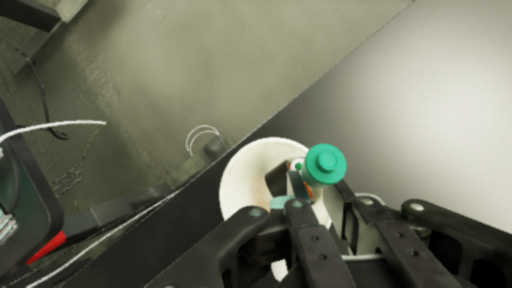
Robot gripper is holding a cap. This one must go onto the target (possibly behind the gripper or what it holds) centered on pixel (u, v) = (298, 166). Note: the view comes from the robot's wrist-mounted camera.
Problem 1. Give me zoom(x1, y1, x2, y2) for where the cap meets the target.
zoom(280, 130, 380, 230)
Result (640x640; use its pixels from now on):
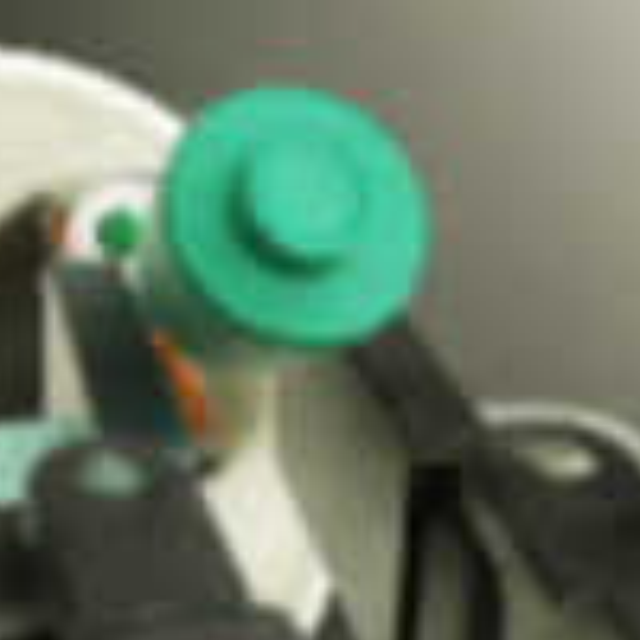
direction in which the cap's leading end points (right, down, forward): [0.00, 0.32, 0.95]
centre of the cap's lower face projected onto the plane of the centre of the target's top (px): [259, 254]
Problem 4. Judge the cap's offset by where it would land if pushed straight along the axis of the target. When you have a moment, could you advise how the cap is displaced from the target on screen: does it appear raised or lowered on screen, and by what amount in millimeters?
Lowered, 2.0 mm
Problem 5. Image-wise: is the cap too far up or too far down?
Too far down
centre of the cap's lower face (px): [231, 278]
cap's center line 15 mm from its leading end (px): [269, 232]
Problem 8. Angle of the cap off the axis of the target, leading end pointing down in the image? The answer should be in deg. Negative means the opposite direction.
18
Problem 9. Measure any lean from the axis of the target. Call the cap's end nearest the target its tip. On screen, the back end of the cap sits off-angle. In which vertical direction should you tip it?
Down
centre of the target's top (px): [117, 231]
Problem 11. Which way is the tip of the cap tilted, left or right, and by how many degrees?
Left, 16 degrees
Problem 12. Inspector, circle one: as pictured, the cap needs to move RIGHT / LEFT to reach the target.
Left
